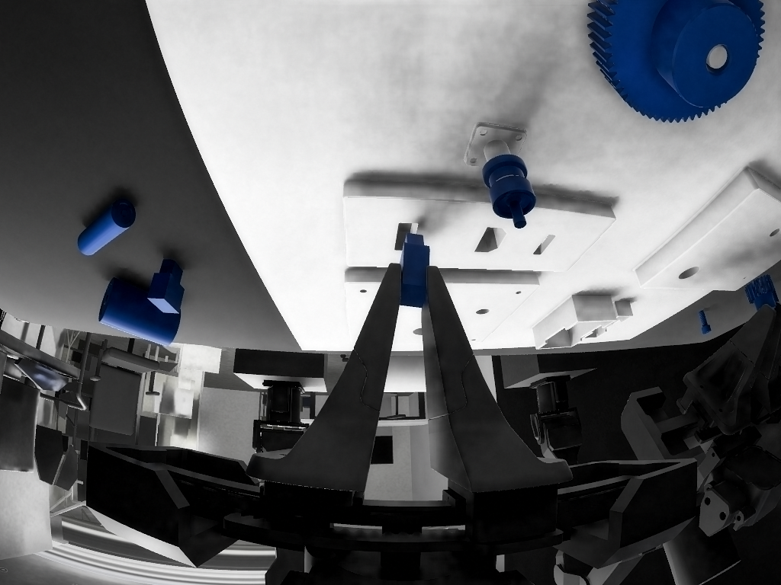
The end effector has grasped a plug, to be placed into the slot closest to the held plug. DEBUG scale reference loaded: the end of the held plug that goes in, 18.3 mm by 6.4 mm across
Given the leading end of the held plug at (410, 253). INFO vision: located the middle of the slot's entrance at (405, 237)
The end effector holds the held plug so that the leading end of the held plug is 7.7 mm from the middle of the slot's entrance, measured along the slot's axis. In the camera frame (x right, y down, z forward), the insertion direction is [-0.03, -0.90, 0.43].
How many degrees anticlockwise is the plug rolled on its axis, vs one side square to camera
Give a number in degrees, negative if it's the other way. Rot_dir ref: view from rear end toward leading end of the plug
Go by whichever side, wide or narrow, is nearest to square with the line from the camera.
-13.4
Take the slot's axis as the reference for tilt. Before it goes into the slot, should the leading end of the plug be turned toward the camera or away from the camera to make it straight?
toward
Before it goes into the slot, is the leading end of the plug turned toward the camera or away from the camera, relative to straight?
away
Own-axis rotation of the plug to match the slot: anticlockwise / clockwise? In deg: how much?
4.3° anticlockwise
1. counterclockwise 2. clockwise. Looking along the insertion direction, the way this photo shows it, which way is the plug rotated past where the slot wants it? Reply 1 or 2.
2
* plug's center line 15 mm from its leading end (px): (411, 276)
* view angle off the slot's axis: 55.3°
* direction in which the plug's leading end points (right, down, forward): [0.02, -0.64, 0.77]
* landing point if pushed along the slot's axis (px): (409, 237)
